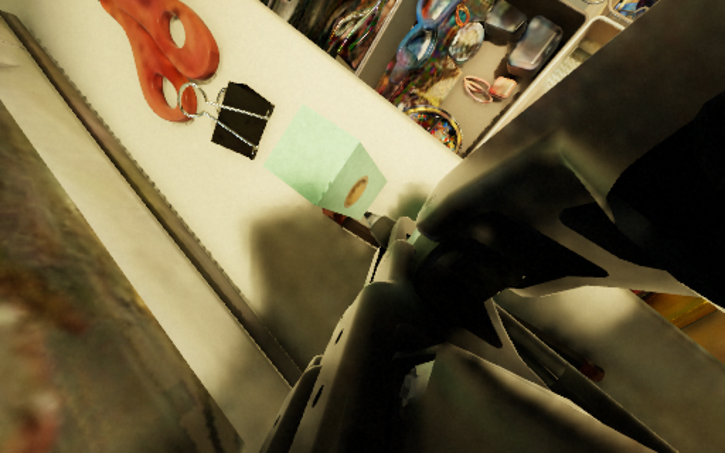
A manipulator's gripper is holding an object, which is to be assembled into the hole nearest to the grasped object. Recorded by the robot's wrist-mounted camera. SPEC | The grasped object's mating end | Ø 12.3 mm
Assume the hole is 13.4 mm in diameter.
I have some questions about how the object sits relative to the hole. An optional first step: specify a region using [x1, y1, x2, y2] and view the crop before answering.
[290, 130, 440, 280]
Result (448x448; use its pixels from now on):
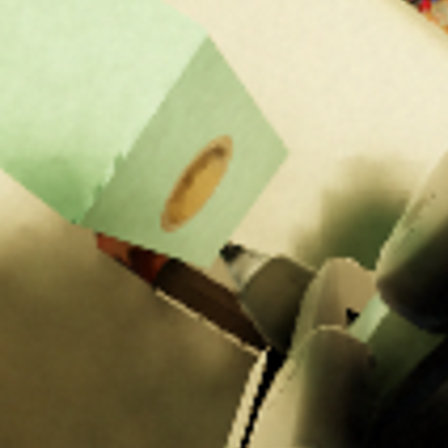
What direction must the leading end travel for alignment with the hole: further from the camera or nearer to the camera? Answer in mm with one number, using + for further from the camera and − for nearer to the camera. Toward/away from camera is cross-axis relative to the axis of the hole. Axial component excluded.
-4
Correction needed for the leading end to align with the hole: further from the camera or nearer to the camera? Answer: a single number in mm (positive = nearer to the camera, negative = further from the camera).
4
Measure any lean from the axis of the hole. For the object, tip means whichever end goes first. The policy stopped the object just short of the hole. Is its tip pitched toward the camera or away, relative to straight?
Its tip is pitched away from the camera.
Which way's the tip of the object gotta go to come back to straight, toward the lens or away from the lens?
Toward
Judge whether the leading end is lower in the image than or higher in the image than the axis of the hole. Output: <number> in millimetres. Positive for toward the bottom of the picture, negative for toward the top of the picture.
5
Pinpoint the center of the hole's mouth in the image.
(197, 185)
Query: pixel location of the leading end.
(224, 247)
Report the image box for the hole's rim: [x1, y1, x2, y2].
[168, 145, 226, 223]
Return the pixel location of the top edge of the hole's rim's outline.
(224, 147)
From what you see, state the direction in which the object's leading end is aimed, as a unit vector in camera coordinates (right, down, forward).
[-0.68, -0.61, 0.40]
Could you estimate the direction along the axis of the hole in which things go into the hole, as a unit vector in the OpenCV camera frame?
[-0.78, -0.58, 0.24]
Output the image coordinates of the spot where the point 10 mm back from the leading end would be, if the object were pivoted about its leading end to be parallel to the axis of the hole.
(278, 286)
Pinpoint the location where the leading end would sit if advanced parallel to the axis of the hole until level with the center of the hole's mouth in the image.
(185, 219)
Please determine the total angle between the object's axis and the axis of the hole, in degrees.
11°
